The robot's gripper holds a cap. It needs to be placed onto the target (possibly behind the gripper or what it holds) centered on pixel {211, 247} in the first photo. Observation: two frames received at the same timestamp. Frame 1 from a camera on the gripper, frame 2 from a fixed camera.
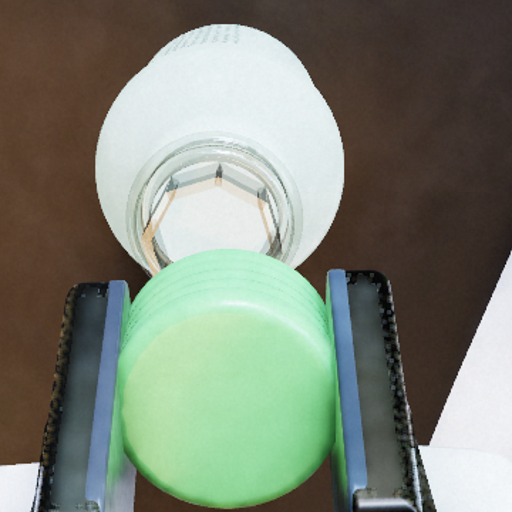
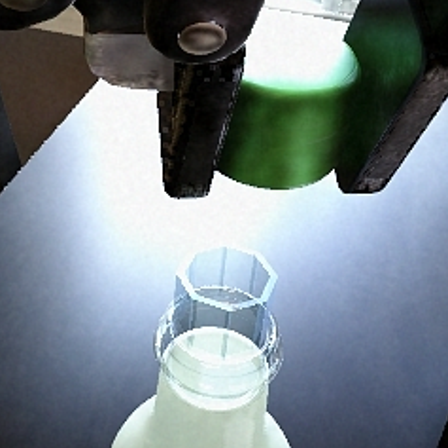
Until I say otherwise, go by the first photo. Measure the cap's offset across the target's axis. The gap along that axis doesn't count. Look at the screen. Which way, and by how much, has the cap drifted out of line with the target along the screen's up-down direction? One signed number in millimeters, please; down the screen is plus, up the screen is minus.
+4.6 mm
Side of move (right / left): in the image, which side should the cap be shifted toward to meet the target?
Left
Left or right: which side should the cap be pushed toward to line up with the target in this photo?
left
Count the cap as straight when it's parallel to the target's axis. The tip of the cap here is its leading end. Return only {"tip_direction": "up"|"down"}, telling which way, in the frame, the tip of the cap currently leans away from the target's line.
{"tip_direction": "up"}
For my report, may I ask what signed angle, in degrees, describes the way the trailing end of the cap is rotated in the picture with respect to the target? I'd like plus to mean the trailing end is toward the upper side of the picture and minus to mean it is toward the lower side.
-6°
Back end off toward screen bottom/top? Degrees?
Toward screen bottom, 6°
